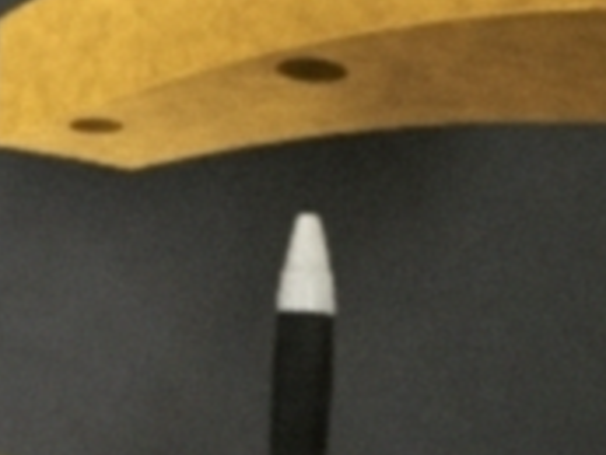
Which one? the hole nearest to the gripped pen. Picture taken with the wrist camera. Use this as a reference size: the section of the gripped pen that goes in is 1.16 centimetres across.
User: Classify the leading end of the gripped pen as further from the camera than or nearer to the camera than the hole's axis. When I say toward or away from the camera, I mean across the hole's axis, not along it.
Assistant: further
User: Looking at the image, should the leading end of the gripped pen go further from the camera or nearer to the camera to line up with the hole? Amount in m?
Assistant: 0.009 m nearer
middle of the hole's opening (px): [311, 70]
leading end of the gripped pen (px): [308, 215]
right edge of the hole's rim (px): [347, 73]
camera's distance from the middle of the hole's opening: 15.0 cm
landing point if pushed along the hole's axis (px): [312, 87]
